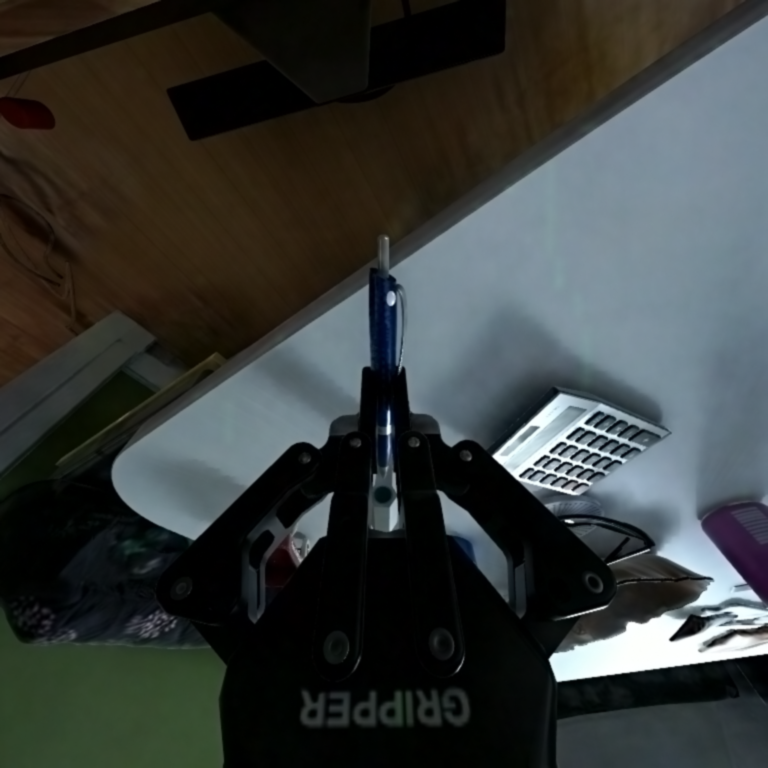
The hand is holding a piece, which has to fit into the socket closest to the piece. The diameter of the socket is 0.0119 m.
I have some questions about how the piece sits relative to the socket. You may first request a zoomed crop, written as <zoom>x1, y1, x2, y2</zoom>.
<zoom>330, 420, 430, 520</zoom>
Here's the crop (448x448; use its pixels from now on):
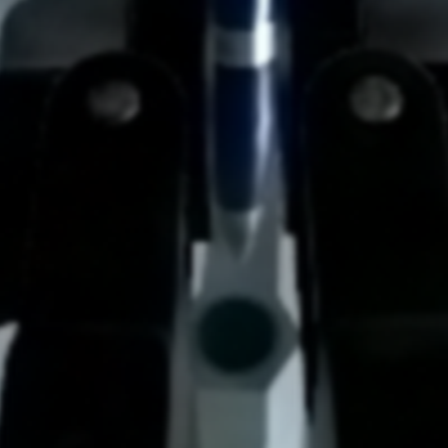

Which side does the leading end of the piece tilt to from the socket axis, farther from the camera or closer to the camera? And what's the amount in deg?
0 deg

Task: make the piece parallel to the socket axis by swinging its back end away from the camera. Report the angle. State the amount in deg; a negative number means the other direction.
0
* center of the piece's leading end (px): (239, 255)
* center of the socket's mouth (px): (236, 334)
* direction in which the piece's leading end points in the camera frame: [0.00, 0.78, 0.62]
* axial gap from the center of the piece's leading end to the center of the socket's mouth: 20.8 mm
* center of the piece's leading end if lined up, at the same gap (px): (234, 252)
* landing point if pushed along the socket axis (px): (240, 338)
